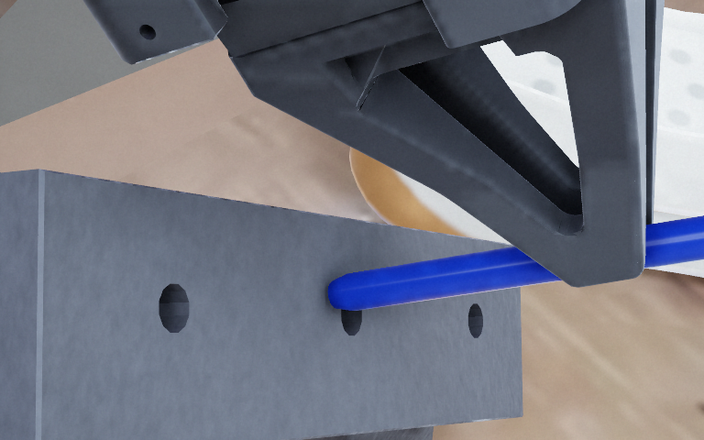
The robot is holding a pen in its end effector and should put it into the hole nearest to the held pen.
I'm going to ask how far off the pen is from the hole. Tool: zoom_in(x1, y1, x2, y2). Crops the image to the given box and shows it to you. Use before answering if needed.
zoom_in(240, 150, 480, 390)
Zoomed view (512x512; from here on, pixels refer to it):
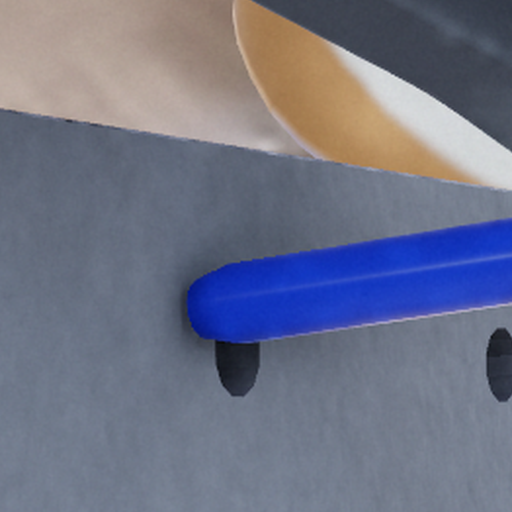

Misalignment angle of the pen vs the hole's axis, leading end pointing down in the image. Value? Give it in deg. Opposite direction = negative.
6

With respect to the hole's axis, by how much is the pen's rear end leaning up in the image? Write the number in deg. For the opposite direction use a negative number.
6

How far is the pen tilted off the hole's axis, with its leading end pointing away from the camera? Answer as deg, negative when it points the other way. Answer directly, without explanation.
1

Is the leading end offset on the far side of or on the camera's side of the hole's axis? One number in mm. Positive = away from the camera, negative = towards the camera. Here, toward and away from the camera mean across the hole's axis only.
-8.0

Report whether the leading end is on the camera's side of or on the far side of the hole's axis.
Camera's side

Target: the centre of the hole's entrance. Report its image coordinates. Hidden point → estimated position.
(237, 353)

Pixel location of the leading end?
(203, 308)

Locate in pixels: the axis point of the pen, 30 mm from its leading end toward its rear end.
(473, 267)

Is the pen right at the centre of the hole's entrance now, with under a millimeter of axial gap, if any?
Yes

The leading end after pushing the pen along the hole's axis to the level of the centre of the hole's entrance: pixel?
(194, 309)
